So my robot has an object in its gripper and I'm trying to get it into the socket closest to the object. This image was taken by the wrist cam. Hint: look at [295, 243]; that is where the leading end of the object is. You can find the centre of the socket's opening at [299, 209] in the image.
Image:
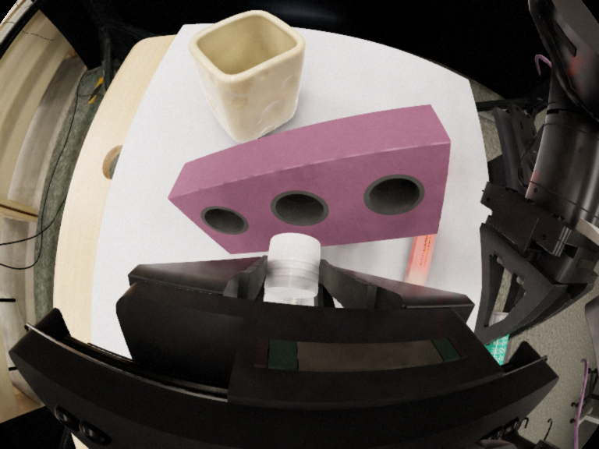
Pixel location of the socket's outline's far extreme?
[298, 223]

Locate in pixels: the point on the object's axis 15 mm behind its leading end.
[292, 272]

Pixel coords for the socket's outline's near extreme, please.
[301, 194]

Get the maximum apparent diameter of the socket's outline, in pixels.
49

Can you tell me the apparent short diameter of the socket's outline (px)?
29

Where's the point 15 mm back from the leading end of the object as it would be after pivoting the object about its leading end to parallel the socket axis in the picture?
[292, 271]

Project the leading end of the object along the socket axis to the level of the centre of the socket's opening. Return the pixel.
[299, 210]

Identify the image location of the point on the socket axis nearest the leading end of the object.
[295, 242]

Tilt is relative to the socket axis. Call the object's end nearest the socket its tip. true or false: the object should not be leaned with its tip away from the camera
false

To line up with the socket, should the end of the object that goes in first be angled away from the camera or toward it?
away
